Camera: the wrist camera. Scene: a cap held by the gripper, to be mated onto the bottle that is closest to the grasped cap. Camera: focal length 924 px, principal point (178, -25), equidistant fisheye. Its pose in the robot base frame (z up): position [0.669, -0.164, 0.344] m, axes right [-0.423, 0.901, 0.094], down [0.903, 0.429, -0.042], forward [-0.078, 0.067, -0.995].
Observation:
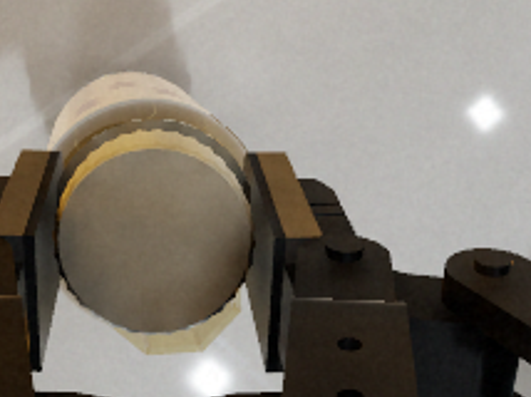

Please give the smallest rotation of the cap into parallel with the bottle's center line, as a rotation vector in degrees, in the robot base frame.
[-3, -2, 0]
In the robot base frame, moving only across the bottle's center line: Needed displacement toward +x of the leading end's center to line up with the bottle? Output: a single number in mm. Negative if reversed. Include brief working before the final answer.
Move to the right ≈ -0.6 mm, along [-0.66, 0.75, 0.00]
Move further from the camera ≈ 15.7 mm, along [0.75, 0.66, 0.00]
x: -0.6 × -0.66 + 15.7 × 0.75 = 12.2 mm
Answer: 12.2
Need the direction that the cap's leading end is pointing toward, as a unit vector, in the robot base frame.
[-0.03, 0.05, -1.00]
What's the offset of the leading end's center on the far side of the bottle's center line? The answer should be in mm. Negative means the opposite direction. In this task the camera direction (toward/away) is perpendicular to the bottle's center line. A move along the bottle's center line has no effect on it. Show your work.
Leading end at (153, 218), bottle at (171, 289)
Gap along the axis ≈ 9.3 mm
Pushed straight on, it lands at (149, 206)
Its miss has a component of 85.8 px nearer to the camera
Scale that way ≈ 5.48 px/mm
Offset = 85.8 / 5.48 = 15.7 mm
Answer: -15.7
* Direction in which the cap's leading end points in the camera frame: [-0.03, 0.04, 1.00]
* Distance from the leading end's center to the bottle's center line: 15.7 mm
